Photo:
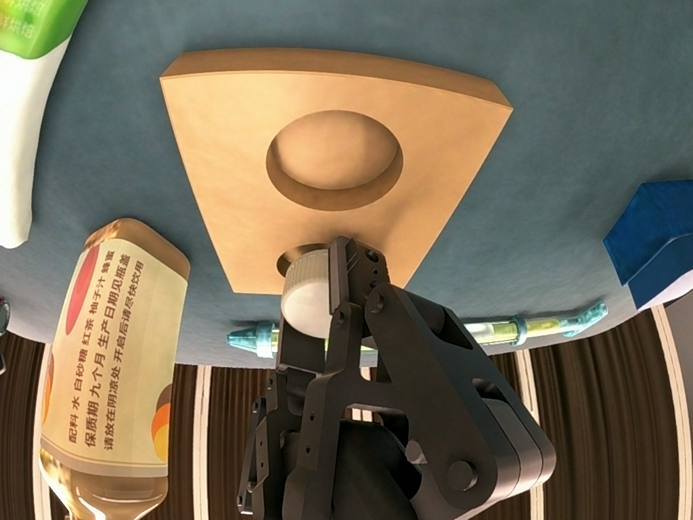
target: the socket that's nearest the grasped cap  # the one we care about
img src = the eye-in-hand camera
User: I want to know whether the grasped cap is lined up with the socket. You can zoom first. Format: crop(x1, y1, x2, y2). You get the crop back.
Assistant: crop(210, 170, 410, 370)
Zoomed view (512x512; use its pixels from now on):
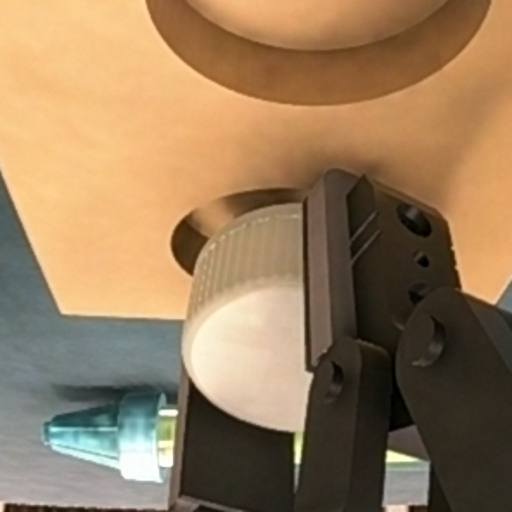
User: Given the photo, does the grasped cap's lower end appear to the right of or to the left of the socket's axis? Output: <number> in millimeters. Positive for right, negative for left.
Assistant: +3.7
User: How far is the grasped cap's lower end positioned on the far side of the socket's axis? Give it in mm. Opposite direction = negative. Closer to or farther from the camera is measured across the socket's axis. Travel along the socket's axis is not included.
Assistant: -1.2
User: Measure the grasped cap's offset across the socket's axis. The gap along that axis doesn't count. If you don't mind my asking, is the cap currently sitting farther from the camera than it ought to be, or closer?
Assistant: closer
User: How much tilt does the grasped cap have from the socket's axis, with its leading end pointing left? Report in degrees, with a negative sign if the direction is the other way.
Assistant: -3.3
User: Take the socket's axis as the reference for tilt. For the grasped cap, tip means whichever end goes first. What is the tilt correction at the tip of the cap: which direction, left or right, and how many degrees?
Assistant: Left, 3.3°
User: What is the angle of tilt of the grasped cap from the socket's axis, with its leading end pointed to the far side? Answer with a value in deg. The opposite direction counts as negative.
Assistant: +18.9
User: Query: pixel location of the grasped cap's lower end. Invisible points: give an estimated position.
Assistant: [304, 289]
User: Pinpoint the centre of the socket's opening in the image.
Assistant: [284, 251]
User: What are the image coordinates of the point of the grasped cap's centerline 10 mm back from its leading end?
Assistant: [302, 330]
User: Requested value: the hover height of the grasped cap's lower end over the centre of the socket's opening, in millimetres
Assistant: 8.8
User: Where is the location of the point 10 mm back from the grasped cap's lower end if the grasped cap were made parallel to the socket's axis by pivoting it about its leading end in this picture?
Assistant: [305, 340]
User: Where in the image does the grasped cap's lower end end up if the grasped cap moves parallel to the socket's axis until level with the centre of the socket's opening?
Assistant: [304, 248]
